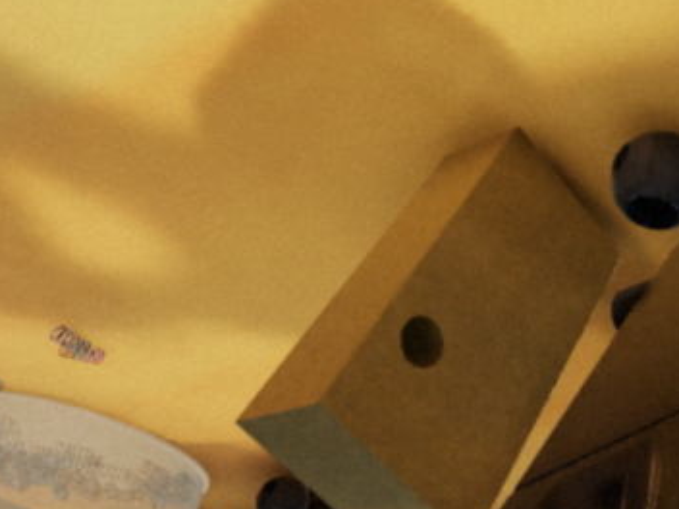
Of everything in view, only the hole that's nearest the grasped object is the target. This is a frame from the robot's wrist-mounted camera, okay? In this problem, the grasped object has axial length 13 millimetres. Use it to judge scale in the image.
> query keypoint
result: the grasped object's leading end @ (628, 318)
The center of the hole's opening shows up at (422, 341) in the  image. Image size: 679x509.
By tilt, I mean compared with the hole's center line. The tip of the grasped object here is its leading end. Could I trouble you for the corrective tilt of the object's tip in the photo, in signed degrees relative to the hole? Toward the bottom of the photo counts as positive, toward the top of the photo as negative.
-5°
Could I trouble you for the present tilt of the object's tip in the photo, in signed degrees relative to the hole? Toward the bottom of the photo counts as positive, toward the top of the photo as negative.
+5°
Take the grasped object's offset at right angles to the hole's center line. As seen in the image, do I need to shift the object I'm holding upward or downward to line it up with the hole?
upward
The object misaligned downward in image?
Yes
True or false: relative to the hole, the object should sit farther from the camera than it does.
True
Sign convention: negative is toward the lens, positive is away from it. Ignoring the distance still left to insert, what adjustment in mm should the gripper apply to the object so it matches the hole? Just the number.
4
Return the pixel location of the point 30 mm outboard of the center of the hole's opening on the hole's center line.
(561, 305)
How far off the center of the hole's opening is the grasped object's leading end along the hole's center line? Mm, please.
44 mm
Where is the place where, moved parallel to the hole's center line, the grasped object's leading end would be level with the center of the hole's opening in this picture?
(408, 370)
